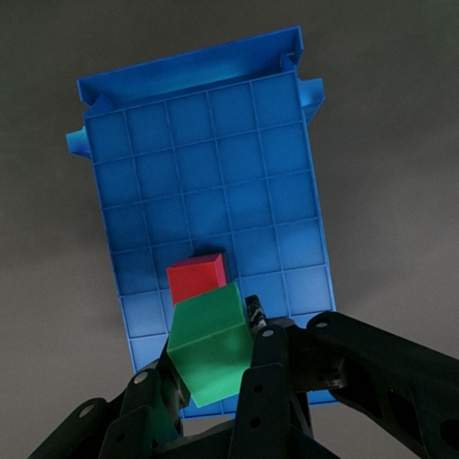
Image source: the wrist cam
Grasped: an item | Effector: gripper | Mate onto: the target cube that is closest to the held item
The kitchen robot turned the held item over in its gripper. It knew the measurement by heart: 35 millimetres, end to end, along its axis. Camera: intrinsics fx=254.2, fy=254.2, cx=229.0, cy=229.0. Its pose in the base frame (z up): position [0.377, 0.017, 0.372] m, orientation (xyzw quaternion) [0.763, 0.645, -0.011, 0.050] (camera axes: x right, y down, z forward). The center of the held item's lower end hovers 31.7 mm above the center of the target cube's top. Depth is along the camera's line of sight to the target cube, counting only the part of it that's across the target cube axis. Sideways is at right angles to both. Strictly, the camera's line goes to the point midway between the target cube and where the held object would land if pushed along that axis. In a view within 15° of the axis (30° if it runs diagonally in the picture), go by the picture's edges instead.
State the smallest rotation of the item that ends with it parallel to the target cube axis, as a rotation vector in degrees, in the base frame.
[8, -15, 0]
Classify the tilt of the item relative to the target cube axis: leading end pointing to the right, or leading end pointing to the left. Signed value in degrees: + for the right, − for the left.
-15
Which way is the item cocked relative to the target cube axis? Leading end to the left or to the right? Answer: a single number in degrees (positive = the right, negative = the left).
-15
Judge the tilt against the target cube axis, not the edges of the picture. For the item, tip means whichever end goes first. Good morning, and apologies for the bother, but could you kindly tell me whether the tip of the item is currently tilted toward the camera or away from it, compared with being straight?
Toward
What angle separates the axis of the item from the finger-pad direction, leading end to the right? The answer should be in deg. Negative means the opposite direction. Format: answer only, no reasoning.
-1
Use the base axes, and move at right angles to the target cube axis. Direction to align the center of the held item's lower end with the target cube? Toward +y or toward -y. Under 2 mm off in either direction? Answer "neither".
-y
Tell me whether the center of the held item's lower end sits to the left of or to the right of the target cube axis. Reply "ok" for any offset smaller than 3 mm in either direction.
right
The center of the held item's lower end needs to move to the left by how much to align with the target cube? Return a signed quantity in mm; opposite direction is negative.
19.8
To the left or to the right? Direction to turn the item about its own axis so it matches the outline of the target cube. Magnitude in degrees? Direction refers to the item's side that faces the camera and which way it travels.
right, 10°
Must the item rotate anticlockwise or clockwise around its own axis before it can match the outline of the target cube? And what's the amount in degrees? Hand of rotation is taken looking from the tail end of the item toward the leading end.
clockwise, 10°
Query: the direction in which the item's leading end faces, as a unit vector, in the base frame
[-0.26, -0.13, -0.96]
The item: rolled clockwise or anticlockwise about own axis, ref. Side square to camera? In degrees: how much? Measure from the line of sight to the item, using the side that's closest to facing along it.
anticlockwise, 17°
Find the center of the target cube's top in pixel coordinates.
x=194, y=289
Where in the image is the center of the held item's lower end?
x=216, y=317
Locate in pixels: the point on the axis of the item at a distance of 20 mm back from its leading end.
x=218, y=343
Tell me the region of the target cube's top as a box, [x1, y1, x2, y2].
[165, 260, 224, 317]
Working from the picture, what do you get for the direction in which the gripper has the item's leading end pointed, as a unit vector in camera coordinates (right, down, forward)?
[-0.10, -0.30, 0.95]
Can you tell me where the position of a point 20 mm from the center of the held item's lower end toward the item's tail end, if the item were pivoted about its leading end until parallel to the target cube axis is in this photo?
x=210, y=334
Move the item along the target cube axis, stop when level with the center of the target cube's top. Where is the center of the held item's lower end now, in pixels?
x=222, y=298
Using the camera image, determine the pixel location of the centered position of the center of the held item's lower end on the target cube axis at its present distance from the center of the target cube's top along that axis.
x=182, y=306
